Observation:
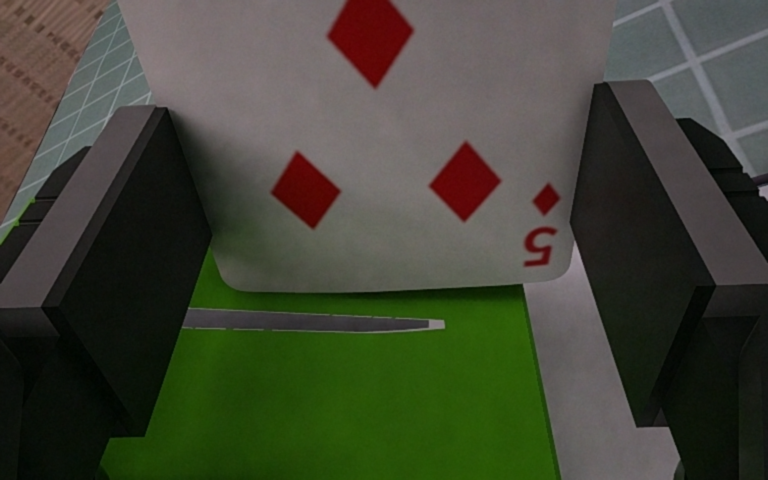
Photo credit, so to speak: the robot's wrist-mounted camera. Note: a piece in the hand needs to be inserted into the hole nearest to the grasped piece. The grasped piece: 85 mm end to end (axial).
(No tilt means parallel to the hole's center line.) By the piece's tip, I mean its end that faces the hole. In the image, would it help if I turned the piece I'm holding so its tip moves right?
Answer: No
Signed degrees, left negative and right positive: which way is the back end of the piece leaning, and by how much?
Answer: -8°
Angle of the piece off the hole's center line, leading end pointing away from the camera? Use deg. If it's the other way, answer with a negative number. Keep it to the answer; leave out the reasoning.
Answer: -2
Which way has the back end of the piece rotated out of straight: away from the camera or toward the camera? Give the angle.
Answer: Away from the camera, 2°
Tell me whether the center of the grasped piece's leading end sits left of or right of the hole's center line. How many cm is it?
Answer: 2.32 cm right
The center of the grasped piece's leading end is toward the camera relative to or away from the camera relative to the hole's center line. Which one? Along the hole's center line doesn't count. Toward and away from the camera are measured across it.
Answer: away
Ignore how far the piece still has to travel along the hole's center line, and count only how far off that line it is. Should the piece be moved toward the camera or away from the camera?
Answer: toward the camera
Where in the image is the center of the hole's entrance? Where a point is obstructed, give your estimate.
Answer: [247, 320]
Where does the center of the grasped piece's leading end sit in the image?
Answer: [393, 287]
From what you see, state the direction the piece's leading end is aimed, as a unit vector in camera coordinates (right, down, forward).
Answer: [0.07, 0.74, 0.67]
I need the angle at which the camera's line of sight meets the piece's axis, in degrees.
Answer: 43
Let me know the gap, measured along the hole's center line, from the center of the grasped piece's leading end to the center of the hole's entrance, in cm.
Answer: 0.34
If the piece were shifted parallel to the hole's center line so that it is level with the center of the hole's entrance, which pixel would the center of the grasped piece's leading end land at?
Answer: [391, 301]
